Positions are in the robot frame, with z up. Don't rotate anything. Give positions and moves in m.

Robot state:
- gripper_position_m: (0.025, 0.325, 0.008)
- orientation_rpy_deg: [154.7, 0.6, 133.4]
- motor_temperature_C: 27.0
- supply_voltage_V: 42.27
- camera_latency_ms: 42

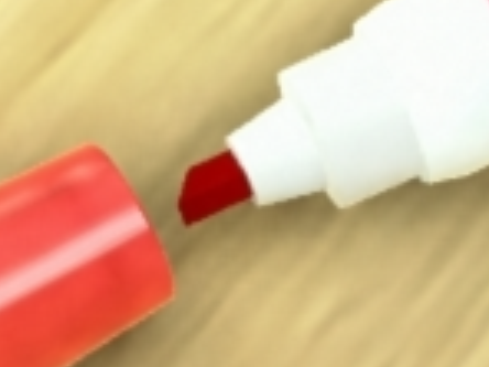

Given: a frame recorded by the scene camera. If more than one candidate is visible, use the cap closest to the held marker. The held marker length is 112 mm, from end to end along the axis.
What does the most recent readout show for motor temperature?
27.0 C

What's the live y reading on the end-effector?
0.325 m
